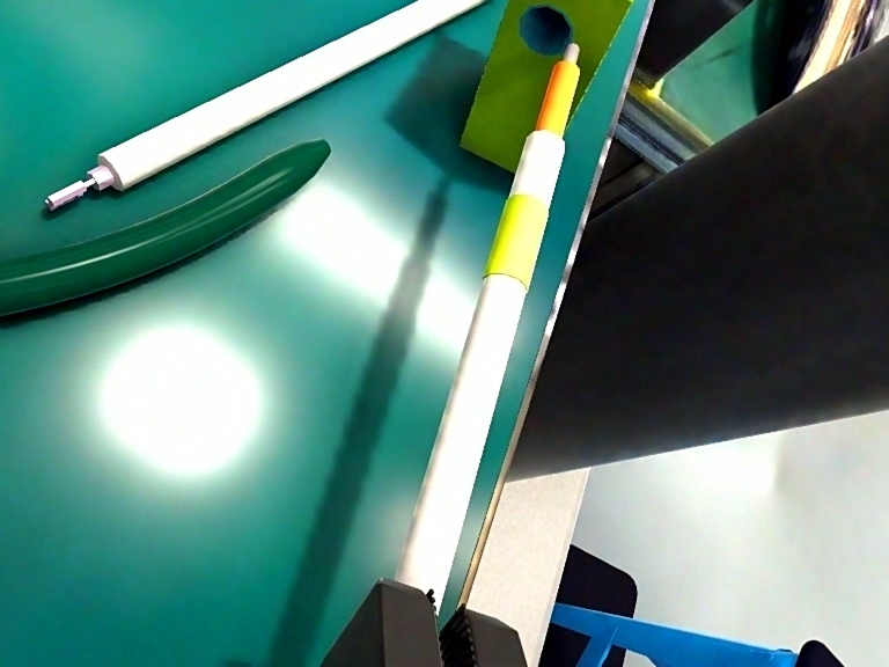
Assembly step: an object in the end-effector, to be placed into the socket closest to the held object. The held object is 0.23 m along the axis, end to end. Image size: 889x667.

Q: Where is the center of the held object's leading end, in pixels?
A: (573, 47)

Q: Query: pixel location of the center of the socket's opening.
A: (545, 30)

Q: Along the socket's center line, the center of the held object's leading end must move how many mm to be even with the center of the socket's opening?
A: 2.7 mm

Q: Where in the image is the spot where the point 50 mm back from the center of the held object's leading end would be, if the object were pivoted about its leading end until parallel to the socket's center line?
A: (482, 221)

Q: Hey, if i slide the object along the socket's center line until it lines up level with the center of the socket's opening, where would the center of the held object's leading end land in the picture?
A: (577, 39)

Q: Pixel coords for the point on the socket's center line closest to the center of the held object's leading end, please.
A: (541, 38)

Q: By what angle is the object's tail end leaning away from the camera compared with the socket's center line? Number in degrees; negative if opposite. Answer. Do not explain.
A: 5

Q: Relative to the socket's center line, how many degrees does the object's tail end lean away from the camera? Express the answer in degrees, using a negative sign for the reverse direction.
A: 5

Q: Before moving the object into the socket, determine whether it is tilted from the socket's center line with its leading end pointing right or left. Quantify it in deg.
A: Left, 9°

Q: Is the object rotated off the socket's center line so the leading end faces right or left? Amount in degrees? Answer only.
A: Left, 9°

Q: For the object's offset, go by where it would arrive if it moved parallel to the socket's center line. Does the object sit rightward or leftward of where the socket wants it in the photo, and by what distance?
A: Rightward, 6.6 mm

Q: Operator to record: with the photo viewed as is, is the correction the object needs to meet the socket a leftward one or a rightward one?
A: Leftward

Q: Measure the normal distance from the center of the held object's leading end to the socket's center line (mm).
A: 6.9 mm
